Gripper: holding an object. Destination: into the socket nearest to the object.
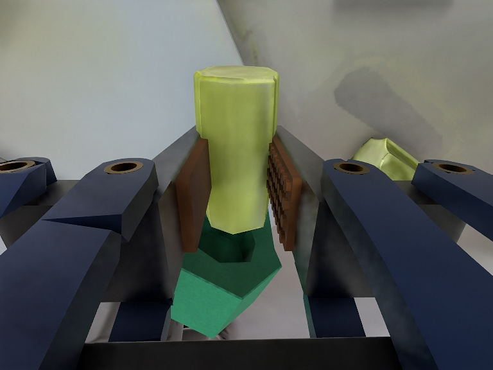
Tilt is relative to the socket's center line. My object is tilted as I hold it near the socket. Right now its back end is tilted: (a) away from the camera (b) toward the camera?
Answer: b
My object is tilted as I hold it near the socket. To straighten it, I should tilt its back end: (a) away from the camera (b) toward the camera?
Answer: a
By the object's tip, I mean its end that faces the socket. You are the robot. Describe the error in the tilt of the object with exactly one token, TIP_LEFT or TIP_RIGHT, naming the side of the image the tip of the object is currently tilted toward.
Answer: TIP_RIGHT
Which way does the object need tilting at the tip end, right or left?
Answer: Left
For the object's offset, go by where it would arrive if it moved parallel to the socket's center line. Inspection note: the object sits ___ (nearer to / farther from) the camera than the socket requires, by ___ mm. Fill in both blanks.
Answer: Farther from, 3.0 mm
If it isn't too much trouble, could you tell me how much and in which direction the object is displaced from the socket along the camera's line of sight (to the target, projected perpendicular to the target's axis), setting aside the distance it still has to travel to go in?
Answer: 3.0 mm away from the camera
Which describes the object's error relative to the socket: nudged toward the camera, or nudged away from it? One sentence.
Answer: It's nudged away from the camera.
